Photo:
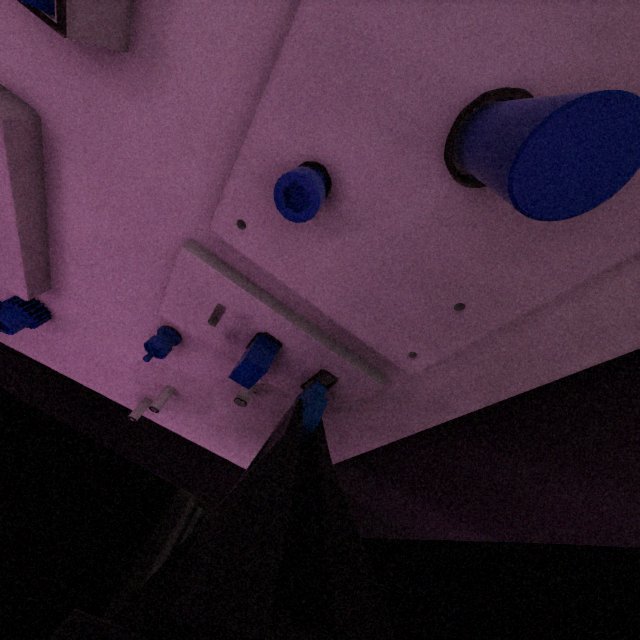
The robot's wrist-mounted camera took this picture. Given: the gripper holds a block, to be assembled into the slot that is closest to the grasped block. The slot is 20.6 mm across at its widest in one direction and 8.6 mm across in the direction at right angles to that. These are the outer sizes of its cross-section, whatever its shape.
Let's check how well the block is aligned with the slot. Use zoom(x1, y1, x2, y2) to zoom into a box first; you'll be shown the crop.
zoom(270, 370, 380, 480)
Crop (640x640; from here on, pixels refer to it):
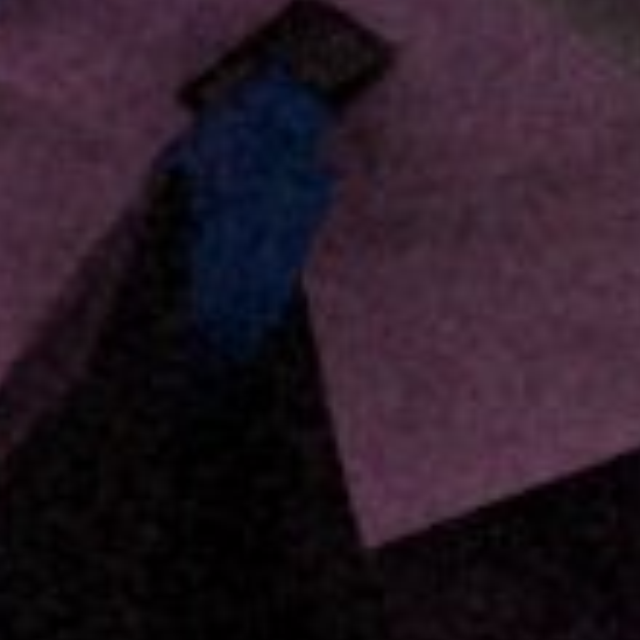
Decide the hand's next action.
Swing the block's back end 8° away from the camera, pivoting on its leading end. Move the block 2.7 mm right and 1.6 mm towards the camera. Then slide it straight in.
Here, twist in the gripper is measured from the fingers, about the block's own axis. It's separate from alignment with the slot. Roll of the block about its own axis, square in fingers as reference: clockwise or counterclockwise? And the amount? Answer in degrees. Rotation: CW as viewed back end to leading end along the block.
Clockwise, 1°
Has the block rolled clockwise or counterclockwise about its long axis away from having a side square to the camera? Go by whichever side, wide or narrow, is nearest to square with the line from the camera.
Clockwise
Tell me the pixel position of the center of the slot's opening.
[284, 78]
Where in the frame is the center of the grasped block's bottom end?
[240, 124]
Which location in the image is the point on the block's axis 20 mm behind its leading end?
[192, 301]
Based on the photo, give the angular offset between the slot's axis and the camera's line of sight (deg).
53°
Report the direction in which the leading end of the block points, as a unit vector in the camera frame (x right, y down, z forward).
[0.17, -0.50, 0.85]
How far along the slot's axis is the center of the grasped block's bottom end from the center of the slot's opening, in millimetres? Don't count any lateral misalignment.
5.2 mm
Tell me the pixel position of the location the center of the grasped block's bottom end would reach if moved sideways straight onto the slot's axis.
[272, 123]
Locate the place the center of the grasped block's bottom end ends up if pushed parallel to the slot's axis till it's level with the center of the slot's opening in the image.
[254, 80]
